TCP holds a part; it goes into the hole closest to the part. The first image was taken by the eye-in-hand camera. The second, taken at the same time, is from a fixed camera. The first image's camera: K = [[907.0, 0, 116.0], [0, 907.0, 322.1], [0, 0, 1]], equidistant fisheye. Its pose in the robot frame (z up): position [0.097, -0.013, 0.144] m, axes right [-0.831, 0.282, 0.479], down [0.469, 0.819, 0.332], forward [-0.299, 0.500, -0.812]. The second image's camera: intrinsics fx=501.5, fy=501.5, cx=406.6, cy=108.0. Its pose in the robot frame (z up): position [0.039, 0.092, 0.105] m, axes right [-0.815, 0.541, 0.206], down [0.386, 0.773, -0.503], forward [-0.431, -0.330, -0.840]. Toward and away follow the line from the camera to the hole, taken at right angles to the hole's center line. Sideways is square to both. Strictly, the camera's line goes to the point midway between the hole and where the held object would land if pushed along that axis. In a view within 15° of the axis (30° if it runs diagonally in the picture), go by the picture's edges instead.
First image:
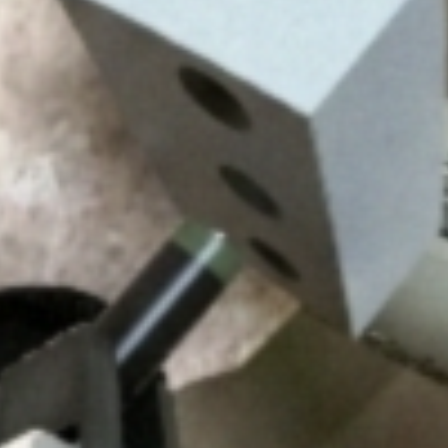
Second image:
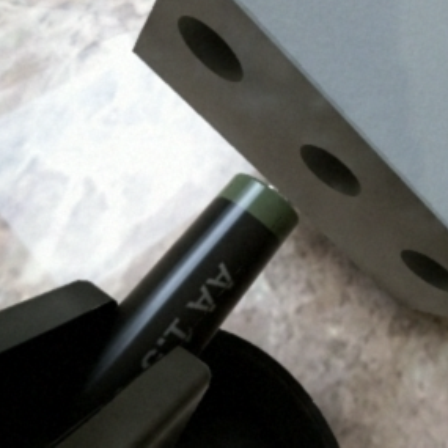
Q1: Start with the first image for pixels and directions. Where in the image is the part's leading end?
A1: (218,235)

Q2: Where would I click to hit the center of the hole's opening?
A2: (249,192)

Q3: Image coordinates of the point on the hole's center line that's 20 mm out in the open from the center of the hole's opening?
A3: (183,271)

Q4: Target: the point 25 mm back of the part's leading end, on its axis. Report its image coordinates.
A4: (129,343)

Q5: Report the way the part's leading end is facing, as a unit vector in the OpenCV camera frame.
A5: [0.64, -0.77, 0.03]

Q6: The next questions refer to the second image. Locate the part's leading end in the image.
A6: (272,192)

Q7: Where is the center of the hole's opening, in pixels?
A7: (330,171)

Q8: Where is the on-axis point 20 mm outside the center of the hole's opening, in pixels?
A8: (263,252)

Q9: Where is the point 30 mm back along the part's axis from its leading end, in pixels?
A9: (143,349)

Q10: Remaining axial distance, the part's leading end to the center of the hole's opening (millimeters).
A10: 12.3 mm

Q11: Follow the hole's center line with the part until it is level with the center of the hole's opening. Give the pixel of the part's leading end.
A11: (315,144)

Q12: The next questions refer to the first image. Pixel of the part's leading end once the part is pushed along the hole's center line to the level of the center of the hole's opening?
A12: (260,185)

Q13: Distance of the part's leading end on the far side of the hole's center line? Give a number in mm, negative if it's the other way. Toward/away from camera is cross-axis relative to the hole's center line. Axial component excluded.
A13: -8.2

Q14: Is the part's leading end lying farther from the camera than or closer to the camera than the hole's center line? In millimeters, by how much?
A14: Closer, 8.2 mm

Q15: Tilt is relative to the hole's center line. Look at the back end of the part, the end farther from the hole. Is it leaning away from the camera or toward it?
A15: Away

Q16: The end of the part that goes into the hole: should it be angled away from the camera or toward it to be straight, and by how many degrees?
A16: Away from the camera, 2°

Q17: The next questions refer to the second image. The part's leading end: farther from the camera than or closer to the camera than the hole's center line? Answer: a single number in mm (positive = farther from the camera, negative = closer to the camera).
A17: -5.9

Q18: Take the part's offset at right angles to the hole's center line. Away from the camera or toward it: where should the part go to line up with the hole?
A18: Away from it
